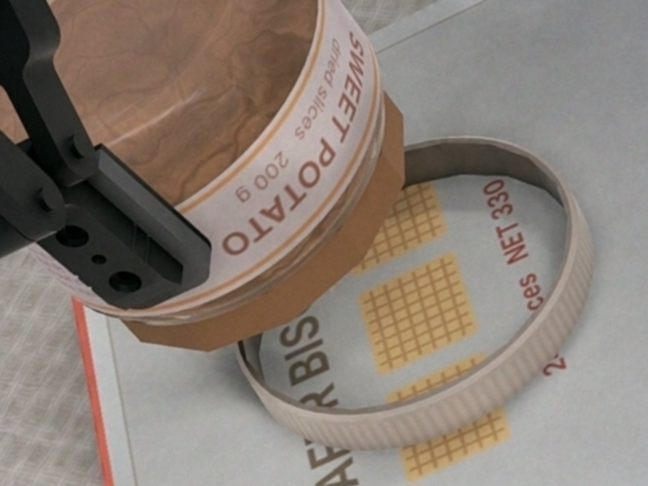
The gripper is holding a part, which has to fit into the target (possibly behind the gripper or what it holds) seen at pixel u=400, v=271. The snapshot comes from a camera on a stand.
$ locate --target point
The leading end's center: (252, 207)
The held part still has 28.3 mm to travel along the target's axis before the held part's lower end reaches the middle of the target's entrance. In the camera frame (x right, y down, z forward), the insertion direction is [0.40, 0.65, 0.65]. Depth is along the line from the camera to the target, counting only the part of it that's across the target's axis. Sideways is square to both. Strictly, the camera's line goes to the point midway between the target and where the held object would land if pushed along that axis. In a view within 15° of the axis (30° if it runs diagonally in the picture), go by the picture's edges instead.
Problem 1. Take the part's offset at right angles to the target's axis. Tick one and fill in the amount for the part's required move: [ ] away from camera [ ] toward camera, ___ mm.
Toward camera, 10 mm
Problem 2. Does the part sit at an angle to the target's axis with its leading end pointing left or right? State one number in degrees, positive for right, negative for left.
7
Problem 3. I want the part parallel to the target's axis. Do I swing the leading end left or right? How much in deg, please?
Left, 7°
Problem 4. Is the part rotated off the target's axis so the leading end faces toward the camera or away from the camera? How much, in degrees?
Away, 1°
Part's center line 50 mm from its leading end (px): (129, 60)
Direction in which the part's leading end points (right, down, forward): [0.49, 0.58, 0.66]
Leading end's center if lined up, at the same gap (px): (349, 183)
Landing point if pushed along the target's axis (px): (305, 292)
